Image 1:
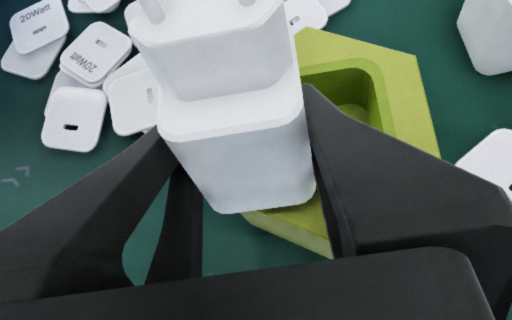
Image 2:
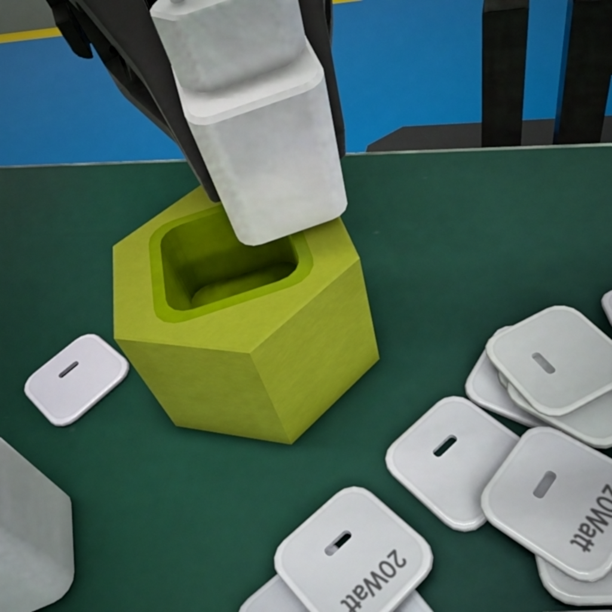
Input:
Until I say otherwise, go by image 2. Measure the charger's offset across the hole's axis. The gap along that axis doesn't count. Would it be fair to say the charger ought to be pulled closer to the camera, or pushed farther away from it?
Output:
pulled
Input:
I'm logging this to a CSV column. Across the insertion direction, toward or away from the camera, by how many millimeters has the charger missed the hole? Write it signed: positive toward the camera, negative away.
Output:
-11.0
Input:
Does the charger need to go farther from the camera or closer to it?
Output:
Closer to the camera, by 11.0 mm.
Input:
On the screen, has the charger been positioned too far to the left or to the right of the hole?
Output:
It has been positioned too far to the right.
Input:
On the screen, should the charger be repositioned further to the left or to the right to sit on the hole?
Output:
It should be repositioned further to the left.
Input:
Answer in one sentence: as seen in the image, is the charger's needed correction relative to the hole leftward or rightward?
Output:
Its needed correction is leftward.
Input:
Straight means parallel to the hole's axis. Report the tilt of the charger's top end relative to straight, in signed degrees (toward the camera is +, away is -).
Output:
+9°
